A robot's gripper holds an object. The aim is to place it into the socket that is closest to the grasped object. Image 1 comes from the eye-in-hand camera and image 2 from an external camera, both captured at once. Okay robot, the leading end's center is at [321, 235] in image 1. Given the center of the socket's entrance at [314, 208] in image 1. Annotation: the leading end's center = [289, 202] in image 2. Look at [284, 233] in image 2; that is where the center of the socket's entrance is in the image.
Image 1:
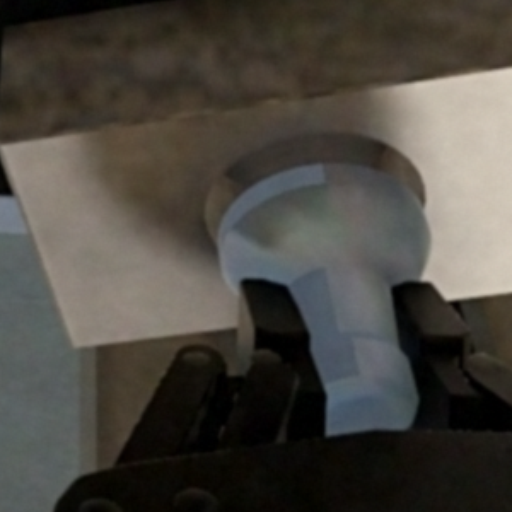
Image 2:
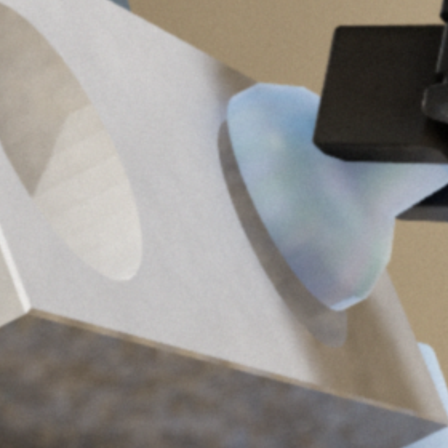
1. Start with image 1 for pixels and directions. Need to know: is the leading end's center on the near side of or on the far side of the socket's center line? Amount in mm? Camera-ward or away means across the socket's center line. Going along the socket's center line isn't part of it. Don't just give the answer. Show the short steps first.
Image 1: leading end at [321, 235], socket at [314, 208]
Image 2: leading end at [289, 202], socket at [284, 233]
Let g be the gap along the axis, d the offset away from image 1's camera, and s the offset to the right in image 1
s ≈ 0.2 mm
In image 1 it looks 4.4 mm out along the axis: 0.77 g + 0.64 d = 4.4
In image 2 it looks -3.7 mm across the axis (down is positive): -0.97 d - 0.26 s = -3.7
Solving: g = 2.6 mm, d = 3.8 mm
=> 3.8 mm to the far side
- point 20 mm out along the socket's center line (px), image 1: [336, 310]
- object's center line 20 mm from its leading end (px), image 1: [343, 339]
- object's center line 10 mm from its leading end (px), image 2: [348, 172]
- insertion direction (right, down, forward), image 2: [-0.87, 0.43, 0.23]
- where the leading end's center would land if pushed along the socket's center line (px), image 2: [273, 210]
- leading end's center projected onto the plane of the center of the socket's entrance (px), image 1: [318, 223]
